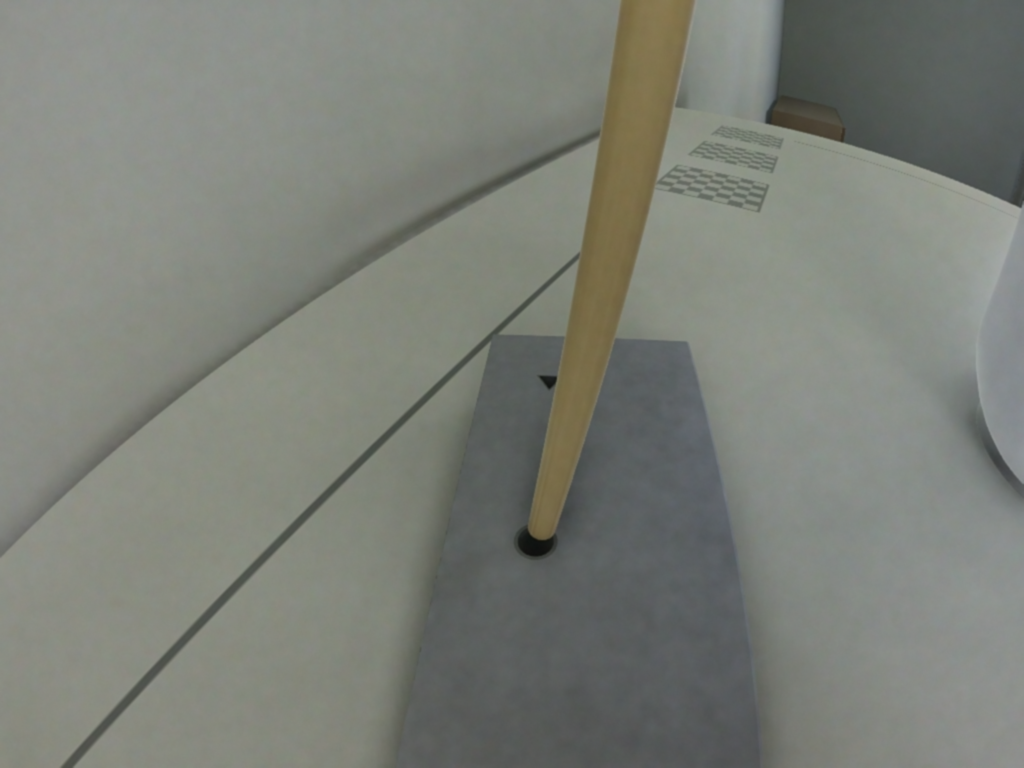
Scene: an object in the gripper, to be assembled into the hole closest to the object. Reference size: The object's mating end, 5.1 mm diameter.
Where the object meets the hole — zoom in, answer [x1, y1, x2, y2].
[460, 410, 630, 580]
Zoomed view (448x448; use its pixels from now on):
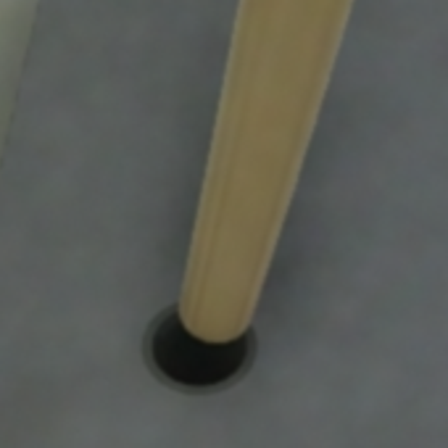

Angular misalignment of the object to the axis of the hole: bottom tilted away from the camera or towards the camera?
Away

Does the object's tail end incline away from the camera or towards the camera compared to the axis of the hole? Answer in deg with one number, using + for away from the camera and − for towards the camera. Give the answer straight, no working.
-8

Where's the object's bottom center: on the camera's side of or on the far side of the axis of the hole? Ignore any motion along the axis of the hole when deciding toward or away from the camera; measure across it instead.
Far side

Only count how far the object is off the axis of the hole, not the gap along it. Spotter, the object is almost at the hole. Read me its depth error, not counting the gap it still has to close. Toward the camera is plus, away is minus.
-1.2 mm

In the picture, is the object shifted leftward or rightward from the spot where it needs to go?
It's shifted rightward.

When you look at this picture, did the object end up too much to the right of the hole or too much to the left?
right
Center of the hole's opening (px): (199, 345)
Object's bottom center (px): (214, 313)
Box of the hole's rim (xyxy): [151, 306, 247, 386]
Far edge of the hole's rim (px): (199, 306)
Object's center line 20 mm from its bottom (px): (255, 159)
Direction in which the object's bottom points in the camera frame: [-0.07, 0.66, 0.74]
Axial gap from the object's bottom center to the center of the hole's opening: 2.1 mm
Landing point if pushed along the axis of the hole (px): (214, 330)
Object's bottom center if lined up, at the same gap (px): (199, 329)
